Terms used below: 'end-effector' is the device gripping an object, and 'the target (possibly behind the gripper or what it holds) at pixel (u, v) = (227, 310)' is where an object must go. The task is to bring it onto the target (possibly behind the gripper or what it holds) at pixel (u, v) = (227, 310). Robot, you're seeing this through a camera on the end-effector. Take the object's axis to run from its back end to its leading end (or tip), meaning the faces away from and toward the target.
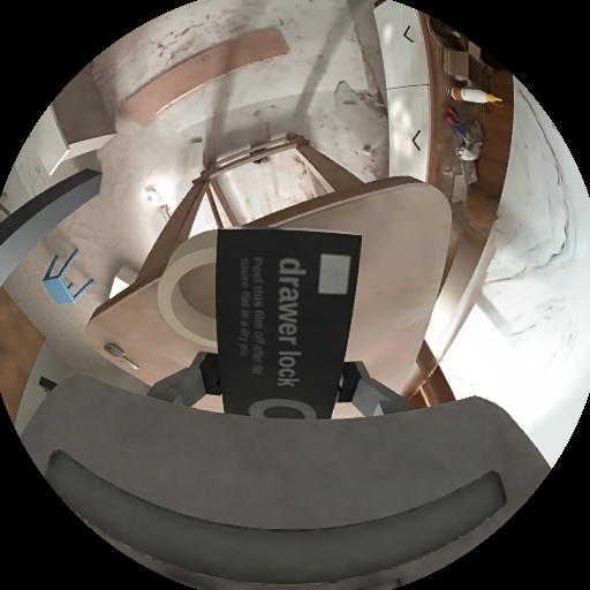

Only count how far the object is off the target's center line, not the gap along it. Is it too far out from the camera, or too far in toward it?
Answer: Too far out from the camera, 8.0 mm.
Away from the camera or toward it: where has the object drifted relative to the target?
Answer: Away from it
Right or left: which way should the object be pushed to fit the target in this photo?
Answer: It should be pushed to the left.
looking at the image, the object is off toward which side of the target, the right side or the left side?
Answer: the right side
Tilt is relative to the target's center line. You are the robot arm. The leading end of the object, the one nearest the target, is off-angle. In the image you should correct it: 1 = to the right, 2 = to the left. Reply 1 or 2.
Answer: 2
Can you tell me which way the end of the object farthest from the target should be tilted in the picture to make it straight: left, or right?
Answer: Right
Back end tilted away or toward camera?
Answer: toward
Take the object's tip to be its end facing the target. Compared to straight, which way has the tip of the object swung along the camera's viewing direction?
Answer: Away from the camera
